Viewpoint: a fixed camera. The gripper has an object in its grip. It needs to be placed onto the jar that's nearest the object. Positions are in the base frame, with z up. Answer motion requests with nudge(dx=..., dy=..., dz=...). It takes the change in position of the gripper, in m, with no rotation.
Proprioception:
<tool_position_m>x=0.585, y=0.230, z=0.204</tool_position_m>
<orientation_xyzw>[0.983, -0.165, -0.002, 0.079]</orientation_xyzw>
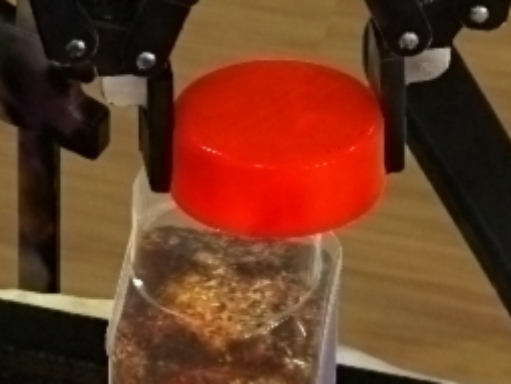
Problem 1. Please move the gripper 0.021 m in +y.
nudge(dx=0.000, dy=0.021, dz=0.000)
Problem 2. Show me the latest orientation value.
[0.983, -0.165, -0.002, 0.079]
